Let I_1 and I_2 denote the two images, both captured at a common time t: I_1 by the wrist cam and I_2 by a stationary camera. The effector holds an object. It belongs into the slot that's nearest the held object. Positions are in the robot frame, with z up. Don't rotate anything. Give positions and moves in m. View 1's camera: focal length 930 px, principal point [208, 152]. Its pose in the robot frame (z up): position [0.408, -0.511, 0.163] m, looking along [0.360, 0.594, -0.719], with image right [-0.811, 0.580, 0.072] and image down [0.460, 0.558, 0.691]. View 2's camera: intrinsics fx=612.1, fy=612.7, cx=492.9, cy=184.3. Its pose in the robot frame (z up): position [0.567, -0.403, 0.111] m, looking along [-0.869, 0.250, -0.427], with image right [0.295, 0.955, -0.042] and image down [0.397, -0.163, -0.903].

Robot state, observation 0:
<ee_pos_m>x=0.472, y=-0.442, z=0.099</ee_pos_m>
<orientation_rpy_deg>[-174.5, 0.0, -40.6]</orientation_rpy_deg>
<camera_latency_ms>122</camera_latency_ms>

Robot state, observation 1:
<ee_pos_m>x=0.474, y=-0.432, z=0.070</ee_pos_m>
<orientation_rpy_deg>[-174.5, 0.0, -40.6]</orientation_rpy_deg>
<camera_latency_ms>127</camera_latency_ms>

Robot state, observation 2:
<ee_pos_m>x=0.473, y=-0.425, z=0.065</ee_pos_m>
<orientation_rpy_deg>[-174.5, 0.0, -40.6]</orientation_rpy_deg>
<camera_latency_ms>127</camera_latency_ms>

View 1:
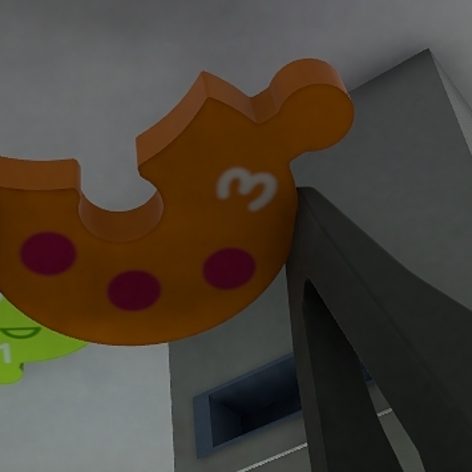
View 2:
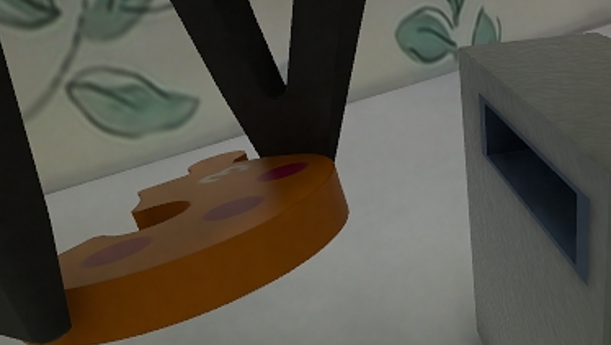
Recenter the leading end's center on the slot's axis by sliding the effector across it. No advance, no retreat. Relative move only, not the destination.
x=0.001, y=0.000, z=-0.001
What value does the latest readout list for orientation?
[-174.5, 0.0, -40.6]
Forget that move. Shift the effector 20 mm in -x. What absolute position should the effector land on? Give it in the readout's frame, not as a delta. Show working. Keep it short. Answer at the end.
Now at x=0.473, y=-0.425, z=0.065
Move by x=-0.020, y=0.000, z=0.000
x: 0.473 - 0.020 = 0.453
y: -0.425 + 0.000 = -0.425
z: 0.065 + 0.000 = 0.065
Answer: x=0.453, y=-0.425, z=0.065
